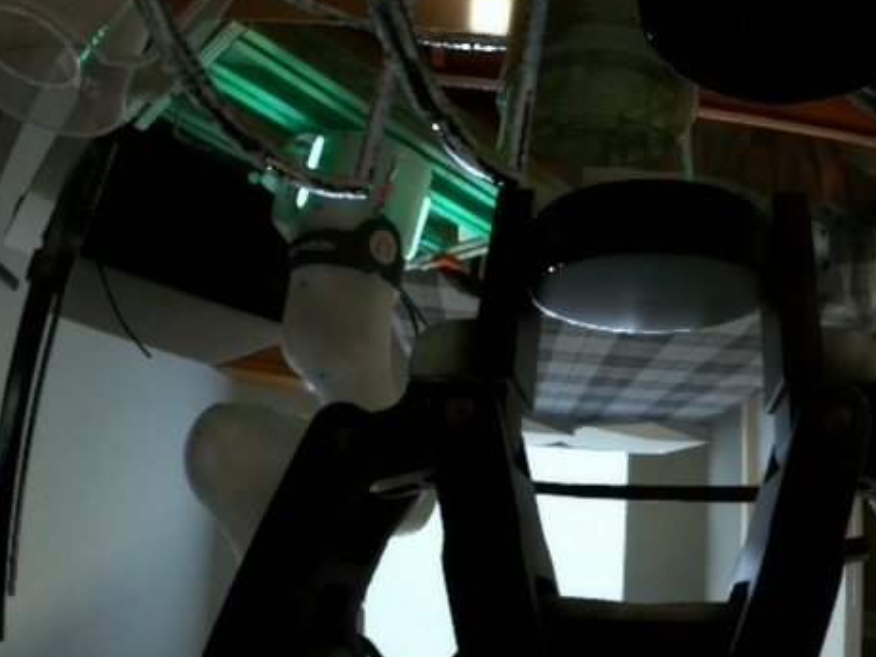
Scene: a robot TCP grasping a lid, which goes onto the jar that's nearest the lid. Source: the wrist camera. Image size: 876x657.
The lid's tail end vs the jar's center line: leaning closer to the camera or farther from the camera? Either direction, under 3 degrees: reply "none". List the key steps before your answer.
If it were straight, the lid would be seen about 65° from end-on
It's seen about 65° from end-on
Its tail end leans 65 - 65 = 0°
Answer: none
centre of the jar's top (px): (596, 122)
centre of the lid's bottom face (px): (650, 236)
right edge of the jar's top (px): (685, 125)
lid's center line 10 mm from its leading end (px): (650, 286)
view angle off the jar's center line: 55 degrees
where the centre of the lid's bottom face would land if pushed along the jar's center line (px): (651, 119)
